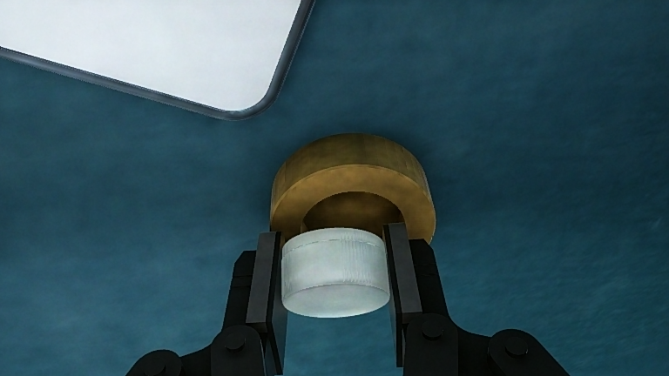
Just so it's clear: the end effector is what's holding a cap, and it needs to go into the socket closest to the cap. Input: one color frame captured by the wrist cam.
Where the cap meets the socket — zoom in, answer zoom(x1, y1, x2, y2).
zoom(200, 120, 430, 350)
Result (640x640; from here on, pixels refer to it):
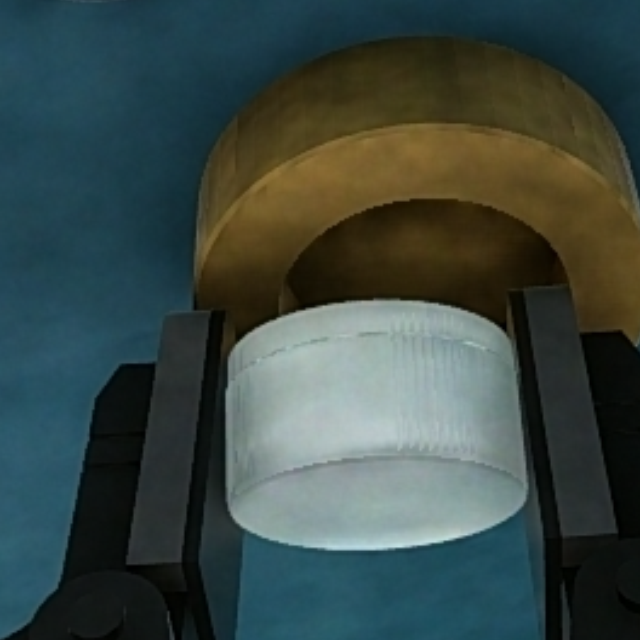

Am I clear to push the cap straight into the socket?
Not yet. Swing the cap's tail end 21 degrees toward the viewer, pivoting on its leading end. Shift the cap 6 mm to the right and 1 mm away from the viewer. Then push it straight in.

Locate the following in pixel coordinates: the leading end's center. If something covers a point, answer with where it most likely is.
(370, 359)

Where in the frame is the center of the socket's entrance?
(424, 309)

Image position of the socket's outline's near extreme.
(418, 198)

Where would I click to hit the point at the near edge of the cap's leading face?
(362, 299)

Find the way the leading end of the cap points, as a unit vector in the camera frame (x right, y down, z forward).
[-0.05, -0.87, 0.48]

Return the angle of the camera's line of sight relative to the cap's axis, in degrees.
67 degrees

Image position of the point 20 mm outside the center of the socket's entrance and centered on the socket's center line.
(437, 447)

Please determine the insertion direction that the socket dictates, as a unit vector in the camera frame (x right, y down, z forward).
[-0.04, -0.64, 0.76]

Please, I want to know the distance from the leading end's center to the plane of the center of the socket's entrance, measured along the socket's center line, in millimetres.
7 mm

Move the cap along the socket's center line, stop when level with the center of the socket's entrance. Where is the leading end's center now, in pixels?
(367, 310)

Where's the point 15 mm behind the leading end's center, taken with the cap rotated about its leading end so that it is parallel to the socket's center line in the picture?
(376, 467)
